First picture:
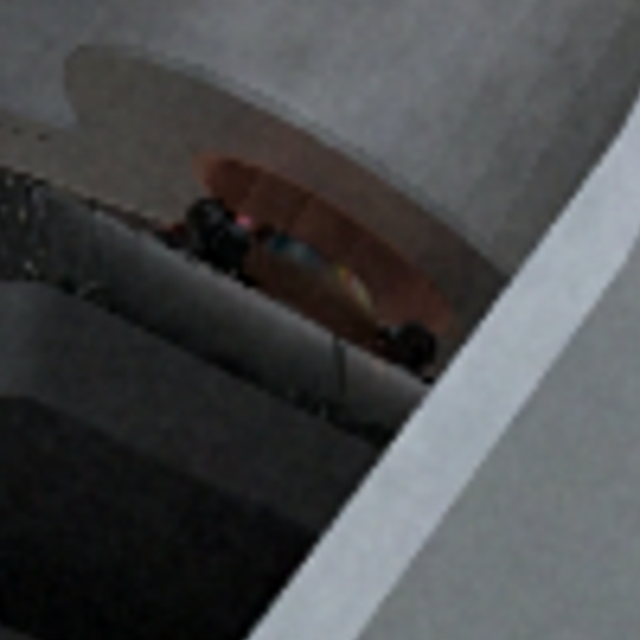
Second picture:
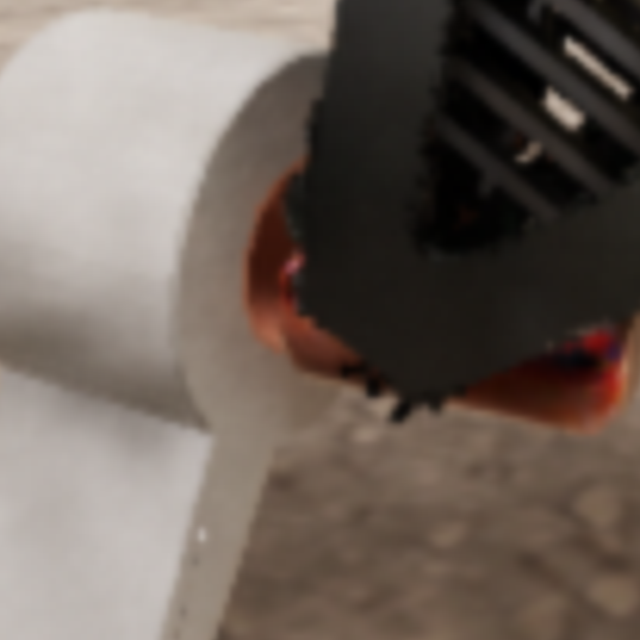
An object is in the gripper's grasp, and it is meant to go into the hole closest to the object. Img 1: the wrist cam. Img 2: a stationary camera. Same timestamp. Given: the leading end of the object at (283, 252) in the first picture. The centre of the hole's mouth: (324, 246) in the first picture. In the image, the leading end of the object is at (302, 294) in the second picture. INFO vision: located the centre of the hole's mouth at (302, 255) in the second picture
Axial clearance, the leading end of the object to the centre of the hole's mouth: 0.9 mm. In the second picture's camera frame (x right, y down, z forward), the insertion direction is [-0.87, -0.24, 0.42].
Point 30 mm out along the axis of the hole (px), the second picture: (587, 326)
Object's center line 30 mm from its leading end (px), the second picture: (603, 355)
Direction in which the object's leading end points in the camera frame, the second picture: [-0.93, -0.20, 0.29]
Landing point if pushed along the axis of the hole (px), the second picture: (294, 292)
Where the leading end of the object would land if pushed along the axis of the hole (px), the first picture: (291, 240)
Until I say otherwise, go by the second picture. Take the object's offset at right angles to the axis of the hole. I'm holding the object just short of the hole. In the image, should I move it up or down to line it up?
up
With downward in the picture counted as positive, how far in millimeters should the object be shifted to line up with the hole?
-3.7 mm
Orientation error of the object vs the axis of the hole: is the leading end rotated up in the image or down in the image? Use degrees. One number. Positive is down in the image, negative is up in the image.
3
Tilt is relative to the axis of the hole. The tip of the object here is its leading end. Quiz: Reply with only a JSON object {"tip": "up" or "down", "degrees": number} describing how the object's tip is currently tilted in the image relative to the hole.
{"tip": "down", "degrees": 3}
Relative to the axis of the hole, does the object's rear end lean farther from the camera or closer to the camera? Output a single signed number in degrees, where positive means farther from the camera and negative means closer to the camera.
8
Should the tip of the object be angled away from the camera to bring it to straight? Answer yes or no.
yes
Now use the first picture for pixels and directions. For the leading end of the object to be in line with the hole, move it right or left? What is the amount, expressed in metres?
Right, 0.0020 m
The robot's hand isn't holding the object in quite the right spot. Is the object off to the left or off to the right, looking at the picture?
It's off to the left.
